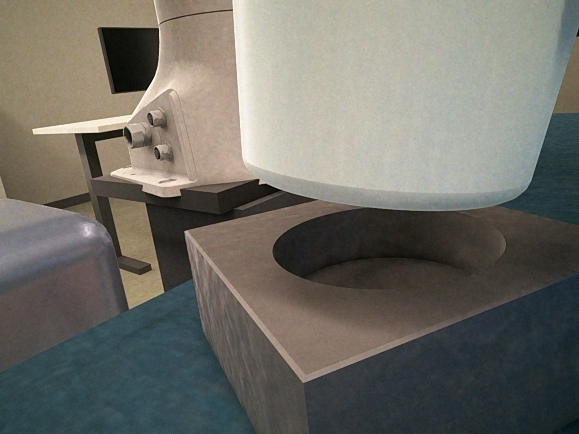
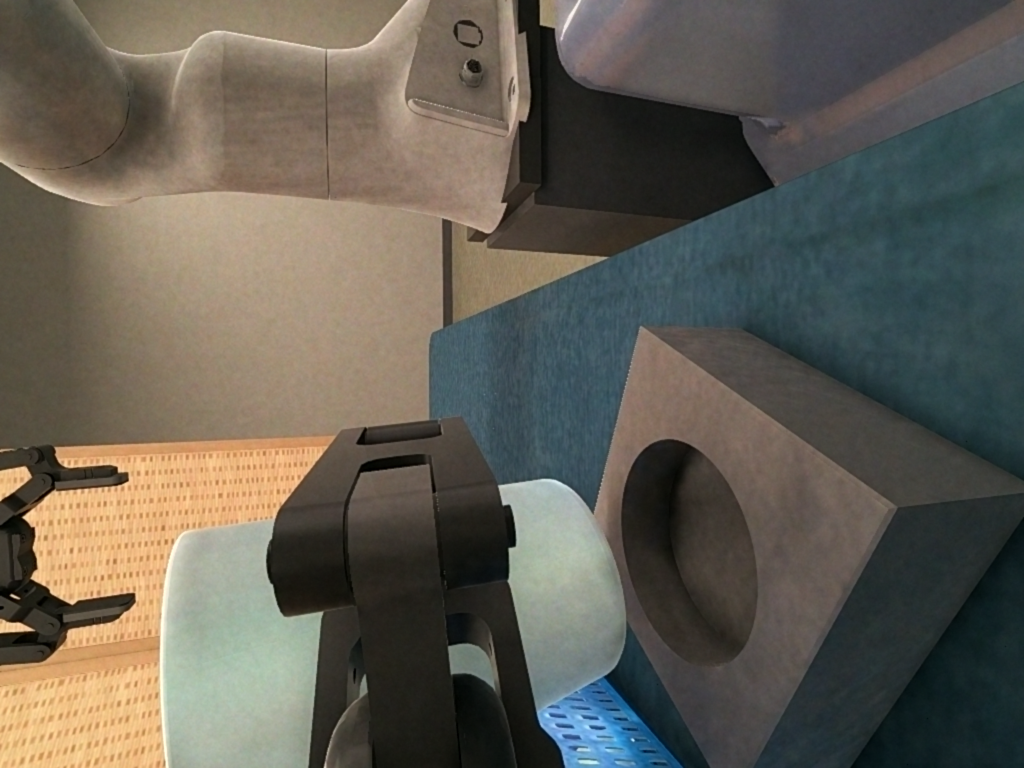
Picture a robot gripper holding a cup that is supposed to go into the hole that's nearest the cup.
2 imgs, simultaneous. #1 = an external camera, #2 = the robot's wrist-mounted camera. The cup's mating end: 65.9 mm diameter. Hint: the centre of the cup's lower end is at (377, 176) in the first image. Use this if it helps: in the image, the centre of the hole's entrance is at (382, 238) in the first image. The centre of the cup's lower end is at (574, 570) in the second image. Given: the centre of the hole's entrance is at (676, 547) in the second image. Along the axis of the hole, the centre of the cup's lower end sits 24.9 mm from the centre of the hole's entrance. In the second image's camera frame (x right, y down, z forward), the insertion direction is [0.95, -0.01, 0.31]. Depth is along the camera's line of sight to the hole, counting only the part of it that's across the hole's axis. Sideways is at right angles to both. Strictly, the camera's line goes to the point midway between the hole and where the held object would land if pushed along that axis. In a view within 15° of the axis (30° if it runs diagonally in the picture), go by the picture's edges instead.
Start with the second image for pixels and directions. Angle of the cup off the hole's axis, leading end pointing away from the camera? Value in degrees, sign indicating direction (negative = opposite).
+3
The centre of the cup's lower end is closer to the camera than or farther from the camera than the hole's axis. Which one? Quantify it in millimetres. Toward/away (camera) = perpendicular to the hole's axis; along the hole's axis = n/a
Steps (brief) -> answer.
The second image: leading end at (574, 570), hole at (676, 547)
The first image: leading end at (377, 176), hole at (382, 238)
Let g be the gap along the axis, d the offset away from the second image's camera, and s the offset downward in the second image
s ≈ 2.9 mm
In the second image it looks 34.2 mm out along the axis: 0.83 g + 0.55 d - 0.01 s = 34.2
In the first image it looks 14.5 mm out along the axis: 0.94 g - 0.35 d - 0.05 s = 14.5
Solving: g = 24.8 mm, d = 24.8 mm
So: 24.8 mm farther
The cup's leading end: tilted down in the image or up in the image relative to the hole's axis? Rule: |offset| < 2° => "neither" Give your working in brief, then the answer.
Leading end at (574, 570)
50 mm back along its center line: (430, 616)
If it were straight, that would be at (425, 589)
The difference has a component of 26.9 px down in the image
At about 3.56 px/mm, that's 26.9 / 3.56 = 7.6 mm
Its tail end leans asin(7.6 / 50) = 9° that way, so its leading end points up in the image
So: up
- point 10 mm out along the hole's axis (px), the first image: (380, 206)
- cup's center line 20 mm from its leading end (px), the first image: (386, 88)
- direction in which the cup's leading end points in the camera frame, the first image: [-0.05, 0.95, 0.30]
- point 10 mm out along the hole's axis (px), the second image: (648, 550)
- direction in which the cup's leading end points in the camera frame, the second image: [0.91, -0.14, 0.40]
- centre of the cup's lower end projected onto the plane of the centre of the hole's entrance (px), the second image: (638, 561)
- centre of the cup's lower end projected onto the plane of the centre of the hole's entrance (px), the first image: (382, 273)
